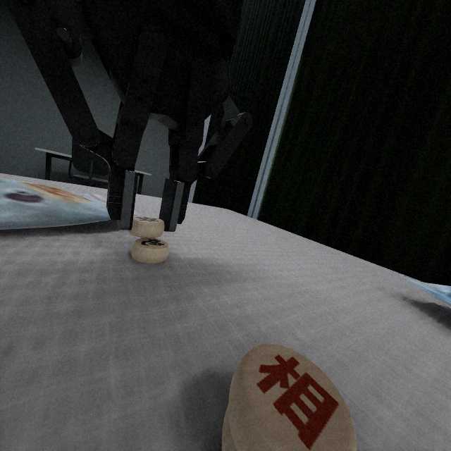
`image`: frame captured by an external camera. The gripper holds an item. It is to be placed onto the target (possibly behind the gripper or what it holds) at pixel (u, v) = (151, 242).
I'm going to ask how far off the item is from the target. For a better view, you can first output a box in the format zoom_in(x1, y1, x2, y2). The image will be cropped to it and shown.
zoom_in(80, 190, 180, 290)
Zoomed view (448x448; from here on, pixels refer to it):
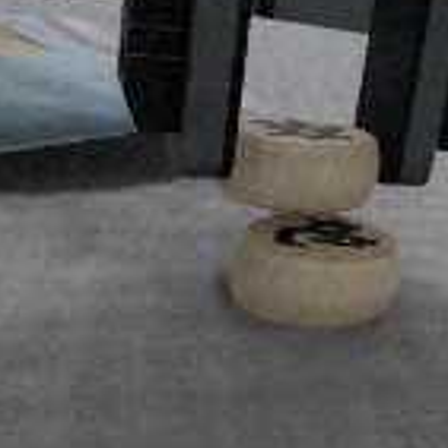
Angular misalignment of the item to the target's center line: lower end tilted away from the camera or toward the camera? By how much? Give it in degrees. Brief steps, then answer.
Lower end at (294, 193)
10 mm back along its center line: (302, 133)
If it were straight, that would be at (303, 134)
The difference has a component of 0.2 px away from the camera
At about 1.48 px/mm, that's 0.2 / 1.48 = 0.1 mm
Its top leans asin(0.1 / 10) = 1° that way, so its lower end points toward the camera
So: 1 degree toward
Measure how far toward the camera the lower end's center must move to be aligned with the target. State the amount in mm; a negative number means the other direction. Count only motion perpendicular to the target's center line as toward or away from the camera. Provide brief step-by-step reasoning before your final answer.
Lower end at (294, 193), target at (322, 235)
Gap along the axis ≈ 3.9 mm
Pushed straight on, it lands at (290, 215)
Its miss has a component of 16.0 px away from the camera
Scale that way ≈ 2.09 px/mm
Offset = 16.0 / 2.09 = 7.7 mm
So: 7.7
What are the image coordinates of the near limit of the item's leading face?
(289, 215)
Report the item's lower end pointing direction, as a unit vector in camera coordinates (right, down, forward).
[-0.21, 0.96, 0.18]
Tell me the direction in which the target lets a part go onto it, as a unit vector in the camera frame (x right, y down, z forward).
[-0.23, 0.96, 0.19]
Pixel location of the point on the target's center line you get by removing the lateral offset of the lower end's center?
(326, 211)
